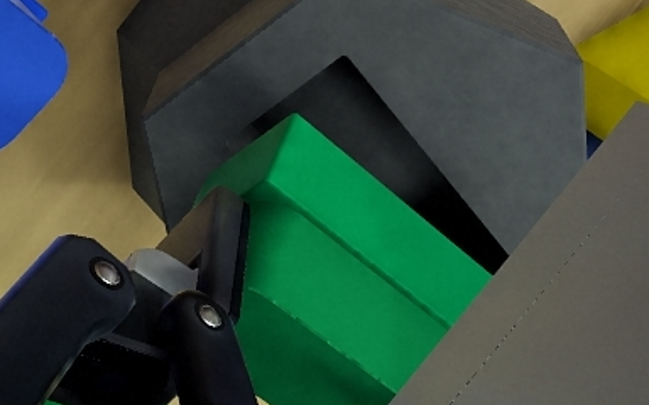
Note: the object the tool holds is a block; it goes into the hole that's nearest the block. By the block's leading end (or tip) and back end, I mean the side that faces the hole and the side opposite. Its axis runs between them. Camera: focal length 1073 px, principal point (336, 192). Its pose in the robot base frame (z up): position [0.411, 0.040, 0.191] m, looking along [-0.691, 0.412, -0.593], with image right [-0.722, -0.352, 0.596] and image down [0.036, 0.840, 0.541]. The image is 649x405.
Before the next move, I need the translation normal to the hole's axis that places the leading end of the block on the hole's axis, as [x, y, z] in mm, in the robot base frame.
[-2.7, -1.2, 2.2]
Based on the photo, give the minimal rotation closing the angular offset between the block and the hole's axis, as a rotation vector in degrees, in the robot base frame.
[19, -7, -15]
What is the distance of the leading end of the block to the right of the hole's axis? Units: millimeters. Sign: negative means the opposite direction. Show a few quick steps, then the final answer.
Leading end at (359, 233), hole at (374, 205)
Gap along the axis ≈ 13.5 mm
Pushed straight in, it lands at (358, 205)
Its miss has a component of 16.2 px to the left
Scale that way ≈ 4.42 px/mm
Offset = 16.2 / 4.42 = 3.7 mm
So: -3.7
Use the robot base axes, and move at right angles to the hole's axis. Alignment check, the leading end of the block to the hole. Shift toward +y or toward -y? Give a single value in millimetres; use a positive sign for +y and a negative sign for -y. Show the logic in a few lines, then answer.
Move to the right ≈ 3.7 mm, along [-0.70, -0.41, 0.58]
Move away from the viewer ≈ 0.4 mm, along [-0.32, 0.91, 0.26]
y: 3.7 × -0.41 + 0.4 × 0.91 = -1.2 mm
So: -1.2
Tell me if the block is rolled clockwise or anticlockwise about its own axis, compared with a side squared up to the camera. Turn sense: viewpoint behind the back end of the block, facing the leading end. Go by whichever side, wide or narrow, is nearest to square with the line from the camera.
clockwise
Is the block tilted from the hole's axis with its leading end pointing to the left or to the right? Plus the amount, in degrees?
right, 16°
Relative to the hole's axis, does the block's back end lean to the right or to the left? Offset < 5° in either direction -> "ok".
left
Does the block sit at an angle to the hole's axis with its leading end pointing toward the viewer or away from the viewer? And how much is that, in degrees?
toward, 20°
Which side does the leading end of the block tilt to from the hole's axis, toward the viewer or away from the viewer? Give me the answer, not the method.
toward
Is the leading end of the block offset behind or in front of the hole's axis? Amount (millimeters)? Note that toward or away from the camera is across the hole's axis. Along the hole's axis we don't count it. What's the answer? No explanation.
in front, 0.4 mm
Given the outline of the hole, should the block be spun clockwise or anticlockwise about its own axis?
clockwise
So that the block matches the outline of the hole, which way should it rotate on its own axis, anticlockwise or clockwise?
clockwise
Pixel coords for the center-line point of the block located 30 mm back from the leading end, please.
(322, 344)
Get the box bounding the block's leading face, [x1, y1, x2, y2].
[206, 110, 512, 335]
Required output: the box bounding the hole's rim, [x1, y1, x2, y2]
[224, 53, 516, 339]
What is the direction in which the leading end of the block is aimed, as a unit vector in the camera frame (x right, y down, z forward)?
[0.25, -0.70, 0.66]
